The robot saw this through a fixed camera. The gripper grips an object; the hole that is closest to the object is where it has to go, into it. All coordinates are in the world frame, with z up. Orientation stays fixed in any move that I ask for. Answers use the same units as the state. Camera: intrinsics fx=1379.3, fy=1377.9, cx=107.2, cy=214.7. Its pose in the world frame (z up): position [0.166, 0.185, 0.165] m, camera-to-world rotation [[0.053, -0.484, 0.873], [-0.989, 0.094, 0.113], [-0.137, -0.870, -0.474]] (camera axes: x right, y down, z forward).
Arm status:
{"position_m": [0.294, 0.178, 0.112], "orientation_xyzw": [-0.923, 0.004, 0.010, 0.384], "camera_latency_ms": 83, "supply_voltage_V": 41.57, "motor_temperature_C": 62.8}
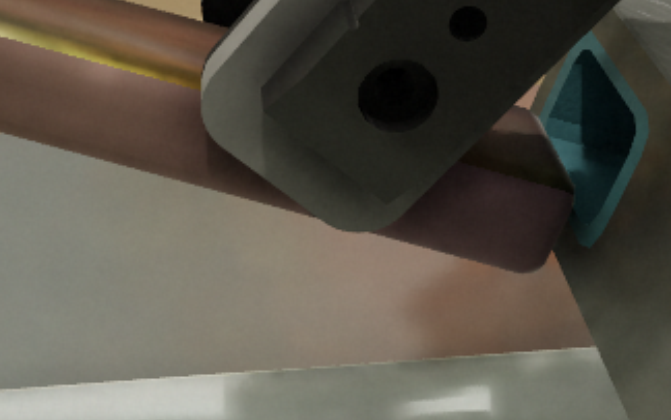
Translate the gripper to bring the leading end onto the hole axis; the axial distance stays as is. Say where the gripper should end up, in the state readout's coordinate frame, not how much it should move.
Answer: [0.294, 0.175, 0.119]
